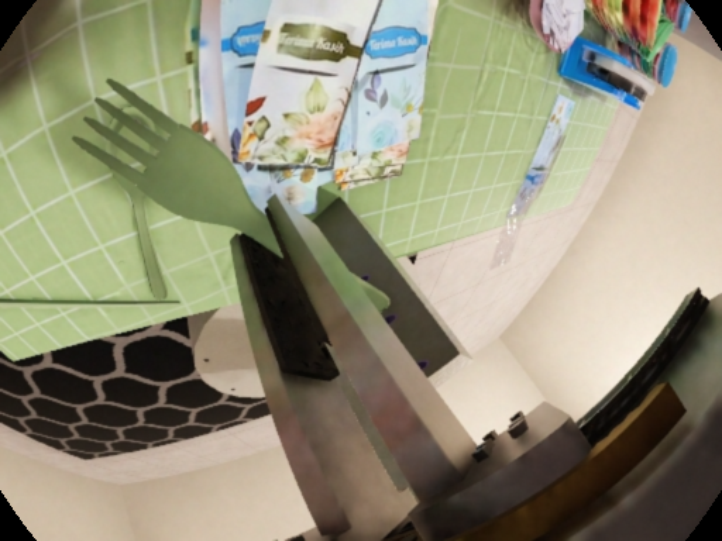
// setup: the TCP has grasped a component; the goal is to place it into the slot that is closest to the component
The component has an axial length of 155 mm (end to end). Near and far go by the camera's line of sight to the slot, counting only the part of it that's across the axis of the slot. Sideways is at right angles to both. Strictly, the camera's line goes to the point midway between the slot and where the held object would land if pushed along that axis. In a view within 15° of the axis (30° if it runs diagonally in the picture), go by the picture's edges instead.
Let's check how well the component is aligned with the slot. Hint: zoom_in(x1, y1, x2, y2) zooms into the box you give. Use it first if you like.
zoom_in(330, 260, 480, 410)
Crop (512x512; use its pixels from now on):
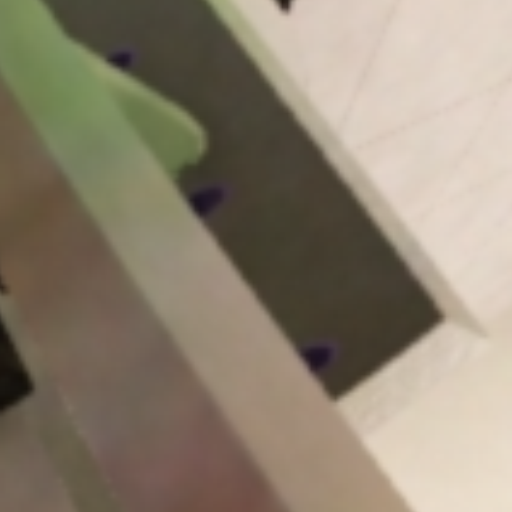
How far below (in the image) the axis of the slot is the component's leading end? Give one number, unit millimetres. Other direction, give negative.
-7.1
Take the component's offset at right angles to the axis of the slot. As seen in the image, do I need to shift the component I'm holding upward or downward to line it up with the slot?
downward
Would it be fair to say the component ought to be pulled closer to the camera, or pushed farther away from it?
pushed
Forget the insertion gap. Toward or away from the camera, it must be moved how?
Away from the camera
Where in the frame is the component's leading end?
(183, 165)
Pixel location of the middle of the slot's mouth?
(187, 214)
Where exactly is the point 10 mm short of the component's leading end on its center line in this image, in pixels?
(154, 147)
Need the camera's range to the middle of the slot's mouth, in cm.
18.0 cm
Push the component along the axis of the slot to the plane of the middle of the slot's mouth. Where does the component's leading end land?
(227, 190)
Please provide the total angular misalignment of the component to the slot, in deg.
3°
